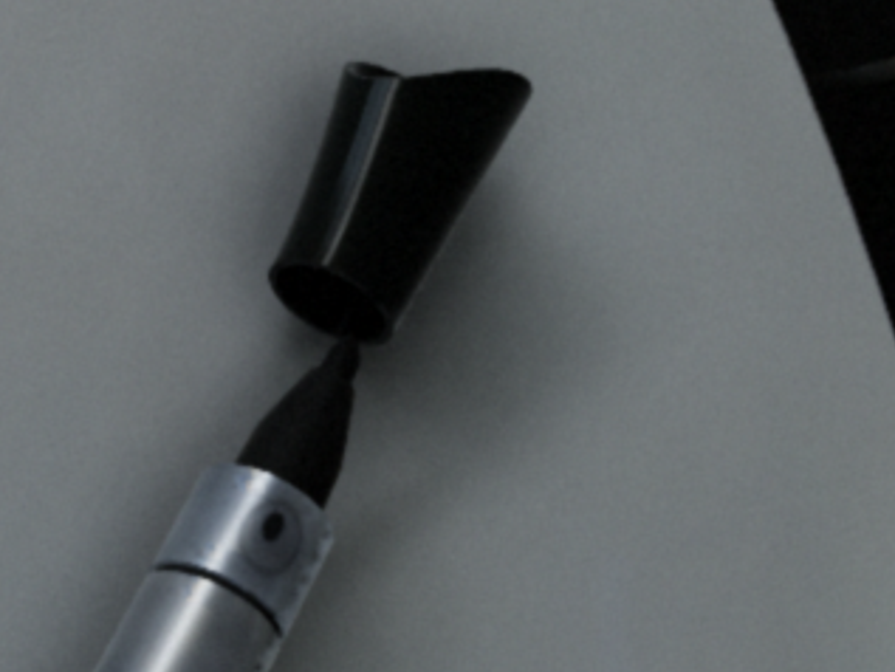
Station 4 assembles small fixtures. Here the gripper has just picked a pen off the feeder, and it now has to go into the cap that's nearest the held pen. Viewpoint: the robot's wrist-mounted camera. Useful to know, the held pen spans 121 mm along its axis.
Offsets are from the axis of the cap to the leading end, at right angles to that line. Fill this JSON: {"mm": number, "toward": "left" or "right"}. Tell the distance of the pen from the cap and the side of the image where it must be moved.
{"mm": 4.1, "toward": "left"}

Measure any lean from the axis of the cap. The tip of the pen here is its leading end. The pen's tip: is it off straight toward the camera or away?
Away, by 7°.

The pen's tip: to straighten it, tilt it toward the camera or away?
Toward, by 7°.

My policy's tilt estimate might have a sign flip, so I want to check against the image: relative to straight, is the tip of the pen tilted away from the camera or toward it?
The tip is tilted away from the camera.
